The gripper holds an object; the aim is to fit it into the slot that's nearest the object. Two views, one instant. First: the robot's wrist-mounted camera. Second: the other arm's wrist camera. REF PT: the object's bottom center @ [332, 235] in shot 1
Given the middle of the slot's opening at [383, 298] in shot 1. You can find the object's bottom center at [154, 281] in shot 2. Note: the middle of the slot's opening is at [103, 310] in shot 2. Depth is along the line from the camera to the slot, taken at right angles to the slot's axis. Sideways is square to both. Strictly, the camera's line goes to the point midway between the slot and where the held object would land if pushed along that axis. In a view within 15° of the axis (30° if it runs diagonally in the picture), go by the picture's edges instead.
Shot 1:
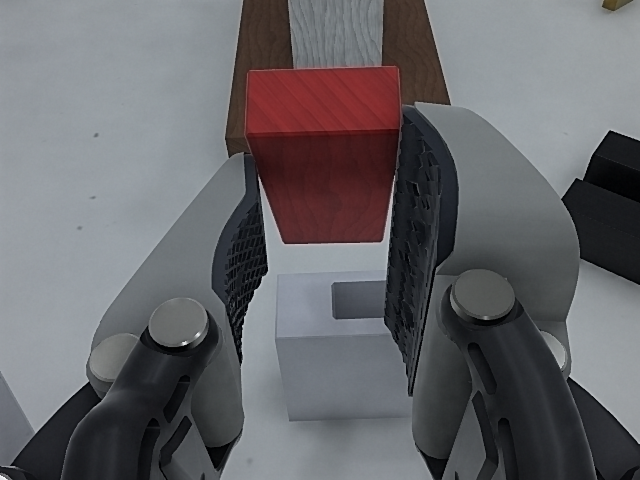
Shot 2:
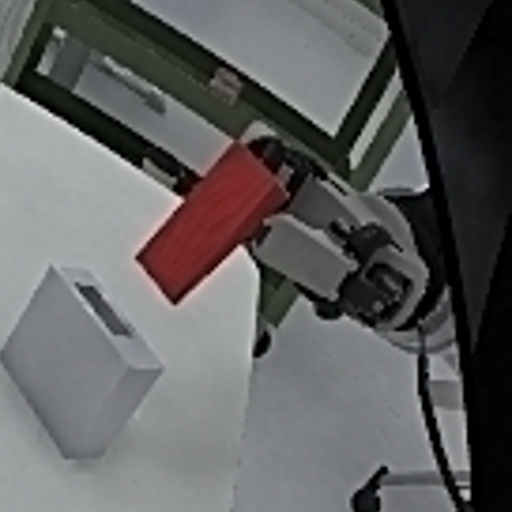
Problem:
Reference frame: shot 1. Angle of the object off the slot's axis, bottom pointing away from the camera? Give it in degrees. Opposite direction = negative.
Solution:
+21

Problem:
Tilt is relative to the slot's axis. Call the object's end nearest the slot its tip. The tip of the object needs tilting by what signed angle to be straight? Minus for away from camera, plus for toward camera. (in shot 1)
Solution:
+21°

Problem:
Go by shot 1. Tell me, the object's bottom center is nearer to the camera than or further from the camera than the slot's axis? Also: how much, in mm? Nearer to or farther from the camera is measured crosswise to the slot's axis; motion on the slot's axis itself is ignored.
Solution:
0.3 mm further

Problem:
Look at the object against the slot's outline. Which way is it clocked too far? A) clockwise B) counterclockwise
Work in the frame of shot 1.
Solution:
A

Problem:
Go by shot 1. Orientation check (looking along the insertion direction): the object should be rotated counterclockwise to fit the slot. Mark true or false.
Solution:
True

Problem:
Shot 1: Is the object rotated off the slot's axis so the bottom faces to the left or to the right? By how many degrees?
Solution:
1° left
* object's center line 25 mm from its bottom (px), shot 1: [329, 198]
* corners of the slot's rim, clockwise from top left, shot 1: [331, 282], [432, 278], [438, 315], [332, 319]
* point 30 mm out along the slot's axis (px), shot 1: [386, 233]
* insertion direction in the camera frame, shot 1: [0.04, 0.67, 0.74]
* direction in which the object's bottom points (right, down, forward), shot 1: [0.05, 0.35, 0.93]
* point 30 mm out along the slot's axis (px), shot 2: [136, 255]
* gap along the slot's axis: 28.9 mm
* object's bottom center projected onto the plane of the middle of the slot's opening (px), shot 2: [120, 334]
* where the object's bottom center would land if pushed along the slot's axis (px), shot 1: [335, 297]
